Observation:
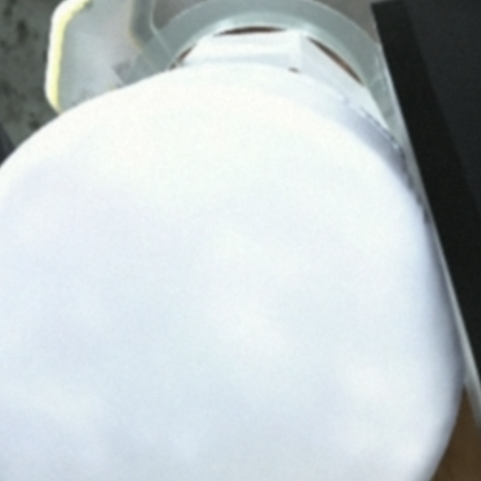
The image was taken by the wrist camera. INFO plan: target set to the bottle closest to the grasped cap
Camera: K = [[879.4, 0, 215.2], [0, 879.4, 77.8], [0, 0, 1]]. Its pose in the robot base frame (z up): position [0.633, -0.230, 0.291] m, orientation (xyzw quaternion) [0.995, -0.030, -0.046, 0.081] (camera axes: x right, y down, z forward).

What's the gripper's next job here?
Swing the grasped cap's back end 4° to the right and 7° away from the viewer, pivoting on its leading end. Shift the grasped cap 2.9 mm toward the viewer. Then guide it straight on.
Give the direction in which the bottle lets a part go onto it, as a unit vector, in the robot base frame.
[0.00, 0.00, -1.00]
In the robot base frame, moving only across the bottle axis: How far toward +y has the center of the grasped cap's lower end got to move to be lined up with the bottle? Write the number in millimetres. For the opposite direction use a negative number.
2.8
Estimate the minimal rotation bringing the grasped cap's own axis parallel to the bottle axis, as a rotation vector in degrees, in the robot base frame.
[8, 3, 0]
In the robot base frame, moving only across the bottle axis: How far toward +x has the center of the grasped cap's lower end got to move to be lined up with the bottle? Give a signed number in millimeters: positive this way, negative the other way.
1.1
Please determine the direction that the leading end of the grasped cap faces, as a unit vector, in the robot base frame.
[0.05, -0.14, -0.99]
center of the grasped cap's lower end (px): (234, 258)
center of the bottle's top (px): (251, 191)
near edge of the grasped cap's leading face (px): (269, 61)
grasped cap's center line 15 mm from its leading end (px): (206, 313)
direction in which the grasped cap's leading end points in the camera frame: [0.14, -0.03, 0.99]
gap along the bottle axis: 9.0 mm
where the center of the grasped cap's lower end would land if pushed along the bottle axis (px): (241, 221)
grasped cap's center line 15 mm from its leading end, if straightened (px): (219, 345)
